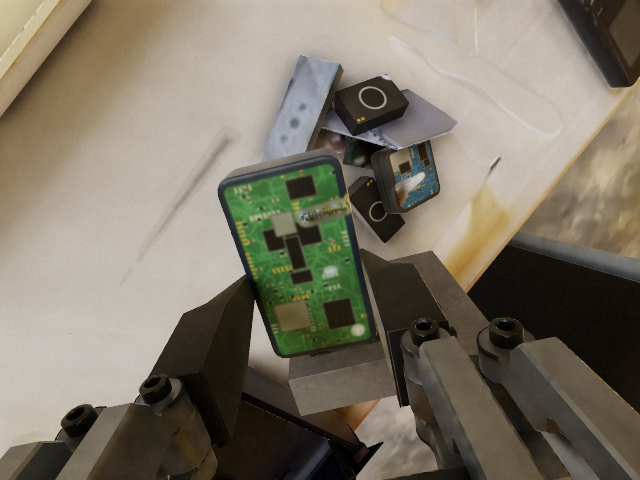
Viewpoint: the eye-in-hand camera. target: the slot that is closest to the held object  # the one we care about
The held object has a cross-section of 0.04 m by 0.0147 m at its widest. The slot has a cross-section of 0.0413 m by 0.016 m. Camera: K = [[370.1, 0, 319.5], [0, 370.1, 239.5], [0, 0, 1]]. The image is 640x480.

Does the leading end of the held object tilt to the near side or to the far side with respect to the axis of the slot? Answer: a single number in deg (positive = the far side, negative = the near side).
0
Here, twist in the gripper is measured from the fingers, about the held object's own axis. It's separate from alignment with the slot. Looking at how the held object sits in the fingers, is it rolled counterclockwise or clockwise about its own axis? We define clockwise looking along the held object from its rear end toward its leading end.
clockwise
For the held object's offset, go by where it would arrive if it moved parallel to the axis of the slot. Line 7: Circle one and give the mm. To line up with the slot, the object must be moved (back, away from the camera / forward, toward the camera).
Back, away from the camera, 24.9 mm
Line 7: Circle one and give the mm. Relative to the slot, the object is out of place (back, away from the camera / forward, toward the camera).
Forward, toward the camera, 24.9 mm
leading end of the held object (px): x=327, y=340
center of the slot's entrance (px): x=350, y=336
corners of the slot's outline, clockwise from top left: x=308, y=335, x=389, y=317, x=397, y=337, x=309, y=357
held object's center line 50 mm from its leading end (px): x=294, y=224
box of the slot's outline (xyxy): [308, 317, 397, 357]
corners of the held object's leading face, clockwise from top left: x=283, y=337, x=370, y=319, x=375, y=343, x=280, y=361
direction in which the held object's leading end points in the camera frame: [0.23, 0.89, 0.39]
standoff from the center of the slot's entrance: 21.1 mm
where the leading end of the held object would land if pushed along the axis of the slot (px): x=338, y=379
